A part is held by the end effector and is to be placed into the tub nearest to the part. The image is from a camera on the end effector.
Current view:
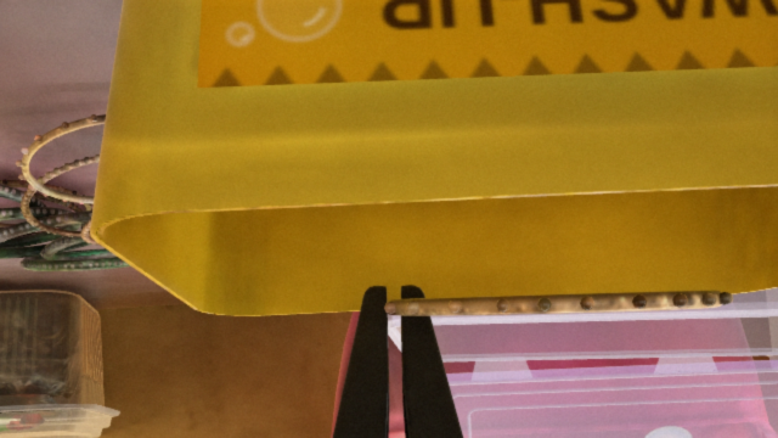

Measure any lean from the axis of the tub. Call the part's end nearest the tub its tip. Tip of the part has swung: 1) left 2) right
2

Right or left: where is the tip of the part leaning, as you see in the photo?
right

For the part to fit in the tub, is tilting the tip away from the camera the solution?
Yes

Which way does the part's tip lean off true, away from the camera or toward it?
Toward

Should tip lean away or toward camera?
away

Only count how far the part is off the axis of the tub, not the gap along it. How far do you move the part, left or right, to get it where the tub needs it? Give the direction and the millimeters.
3 mm left

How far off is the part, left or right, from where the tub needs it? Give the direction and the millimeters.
3 mm right

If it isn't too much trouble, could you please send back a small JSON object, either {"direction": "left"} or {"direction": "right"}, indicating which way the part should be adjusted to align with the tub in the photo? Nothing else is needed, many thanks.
{"direction": "left"}
